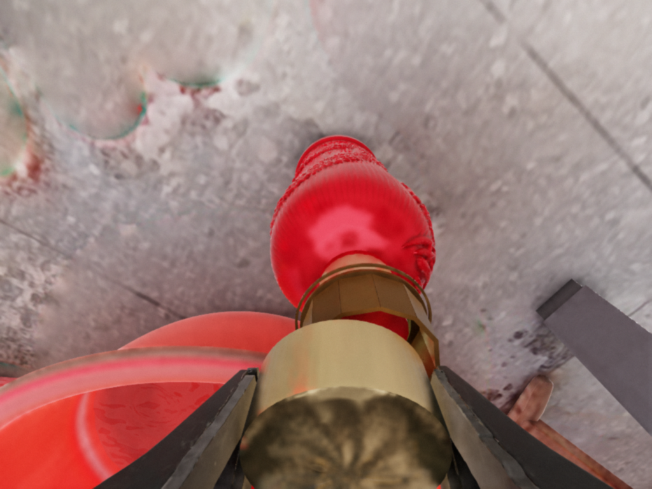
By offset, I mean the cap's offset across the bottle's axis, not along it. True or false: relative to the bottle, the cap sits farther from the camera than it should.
True
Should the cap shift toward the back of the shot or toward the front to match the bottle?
Toward the front
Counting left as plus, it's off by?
9 mm
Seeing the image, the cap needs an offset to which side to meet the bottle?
The right
